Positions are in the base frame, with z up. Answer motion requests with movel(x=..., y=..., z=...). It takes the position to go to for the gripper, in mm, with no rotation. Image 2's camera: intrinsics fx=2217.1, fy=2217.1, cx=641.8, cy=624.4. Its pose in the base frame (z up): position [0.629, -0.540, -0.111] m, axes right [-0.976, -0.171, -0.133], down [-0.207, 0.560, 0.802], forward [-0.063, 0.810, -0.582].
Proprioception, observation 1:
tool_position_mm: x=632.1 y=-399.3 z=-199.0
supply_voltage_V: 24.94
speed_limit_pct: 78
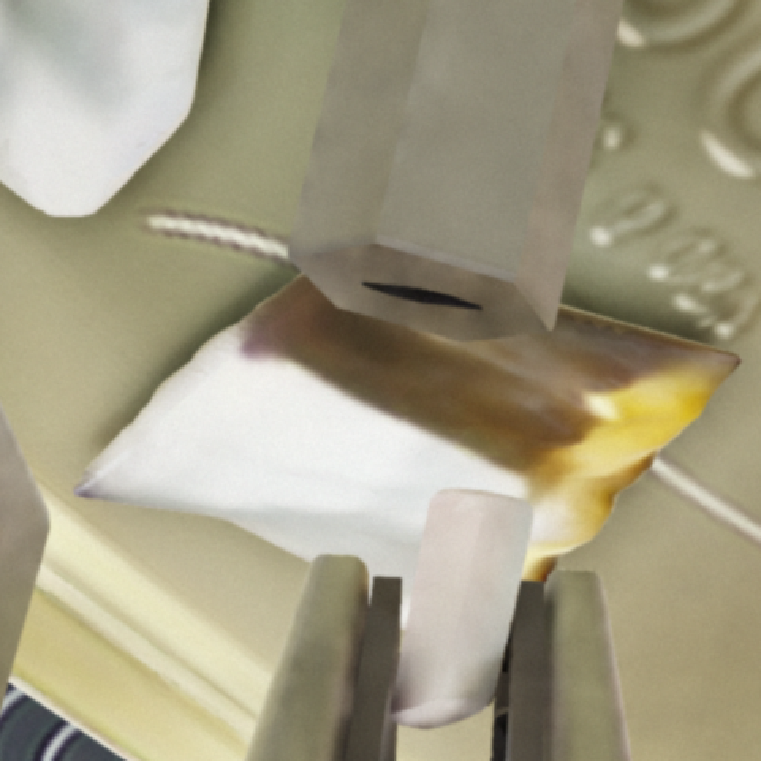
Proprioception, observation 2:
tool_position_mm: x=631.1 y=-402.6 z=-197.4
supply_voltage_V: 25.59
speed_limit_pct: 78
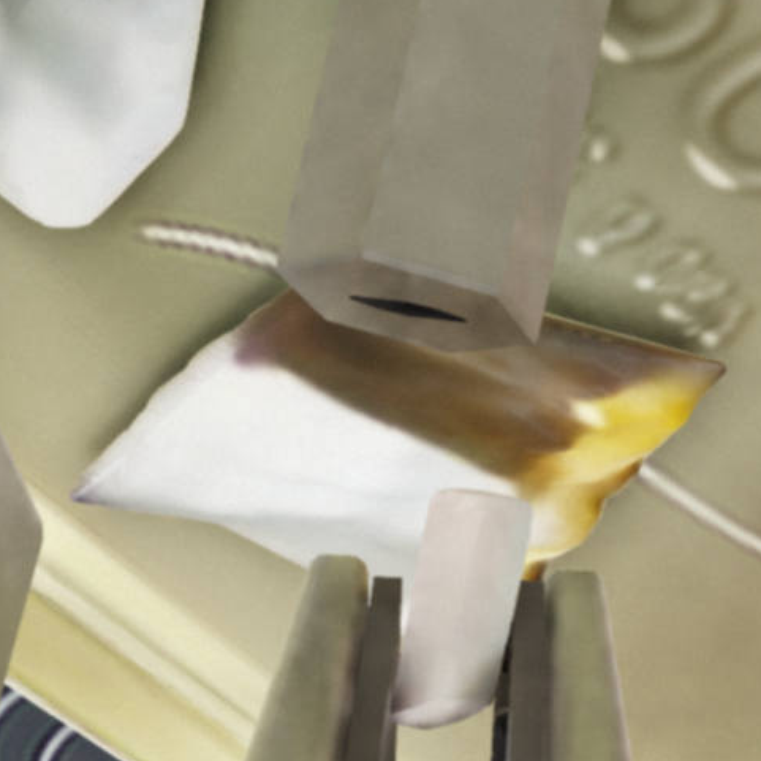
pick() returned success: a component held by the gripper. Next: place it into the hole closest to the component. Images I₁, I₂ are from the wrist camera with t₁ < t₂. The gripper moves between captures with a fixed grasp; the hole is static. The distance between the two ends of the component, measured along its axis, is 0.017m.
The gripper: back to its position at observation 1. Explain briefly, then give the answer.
Now at x=631.1 y=-402.6 z=-197.4
Move by x=1.0 y=3.3 z=-1.6
x: 631.1 + 1.0 = 632.1
y: -402.6 + 3.3 = -399.3
z: -197.4 - 1.6 = -199.0
Answer: movel(x=632.1, y=-399.3, z=-199.0)
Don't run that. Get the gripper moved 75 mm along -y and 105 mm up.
movel(x=631.1, y=-477.6, z=-92.4)
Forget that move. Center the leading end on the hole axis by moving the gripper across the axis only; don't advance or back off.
movel(x=639.0, y=-402.2, z=-197.6)
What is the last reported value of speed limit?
78%
